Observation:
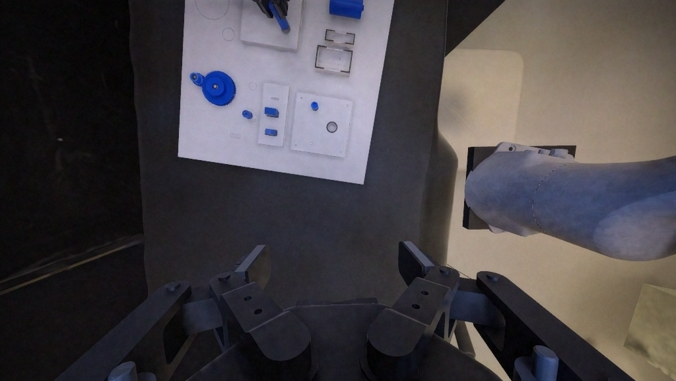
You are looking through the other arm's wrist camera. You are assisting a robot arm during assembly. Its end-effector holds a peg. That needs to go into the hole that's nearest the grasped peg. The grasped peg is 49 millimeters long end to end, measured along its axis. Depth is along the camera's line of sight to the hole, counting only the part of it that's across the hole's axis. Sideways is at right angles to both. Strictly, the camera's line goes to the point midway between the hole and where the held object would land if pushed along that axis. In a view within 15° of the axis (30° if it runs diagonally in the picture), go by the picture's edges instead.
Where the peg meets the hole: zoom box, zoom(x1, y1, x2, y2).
zoom(250, 0, 350, 100)
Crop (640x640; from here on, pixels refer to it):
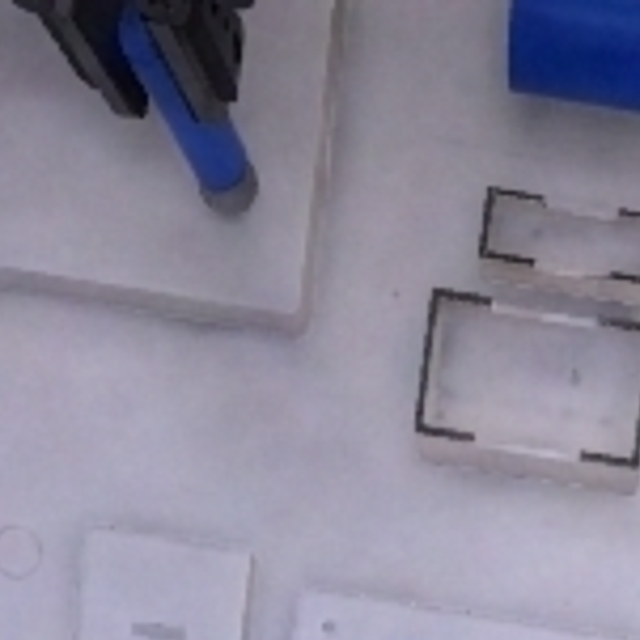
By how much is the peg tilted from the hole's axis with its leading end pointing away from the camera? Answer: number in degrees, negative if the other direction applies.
-5
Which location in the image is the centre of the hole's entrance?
[228, 183]
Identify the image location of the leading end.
[220, 162]
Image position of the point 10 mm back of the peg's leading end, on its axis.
[207, 138]
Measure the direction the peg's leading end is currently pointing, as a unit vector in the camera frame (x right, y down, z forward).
[0.11, -0.09, 0.99]
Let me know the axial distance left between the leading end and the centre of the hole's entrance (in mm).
9.3
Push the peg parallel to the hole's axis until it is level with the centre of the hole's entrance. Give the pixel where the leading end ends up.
[228, 183]
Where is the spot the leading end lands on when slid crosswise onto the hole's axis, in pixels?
[220, 163]
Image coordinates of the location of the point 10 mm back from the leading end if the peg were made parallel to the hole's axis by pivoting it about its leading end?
[212, 140]
